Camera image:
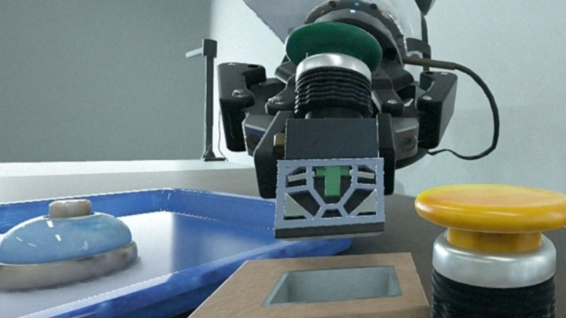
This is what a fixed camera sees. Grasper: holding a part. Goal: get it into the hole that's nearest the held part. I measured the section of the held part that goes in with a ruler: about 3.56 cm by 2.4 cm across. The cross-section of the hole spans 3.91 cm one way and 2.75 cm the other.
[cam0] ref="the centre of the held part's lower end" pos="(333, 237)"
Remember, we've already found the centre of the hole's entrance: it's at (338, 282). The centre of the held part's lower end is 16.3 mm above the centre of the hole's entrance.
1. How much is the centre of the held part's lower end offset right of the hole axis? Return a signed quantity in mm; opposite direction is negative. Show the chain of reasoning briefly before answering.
Lower end at (333, 237), hole at (338, 282)
Gap along the axis ≈ 16.3 mm
Pushed straight in, it lands at (332, 282)
Its miss has a component of 6.2 px left
Scale that way ≈ 2.94 px/mm
Offset = 6.2 / 2.94 = 2.1 mm
Answer: -2.1

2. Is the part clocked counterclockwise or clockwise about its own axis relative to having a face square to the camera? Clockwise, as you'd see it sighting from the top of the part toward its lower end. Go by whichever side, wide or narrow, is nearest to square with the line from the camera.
Clockwise

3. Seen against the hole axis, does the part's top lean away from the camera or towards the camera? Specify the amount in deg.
18° away
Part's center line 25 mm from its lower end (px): (335, 169)
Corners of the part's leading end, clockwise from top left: (273, 239), (384, 231), (381, 235), (287, 242)
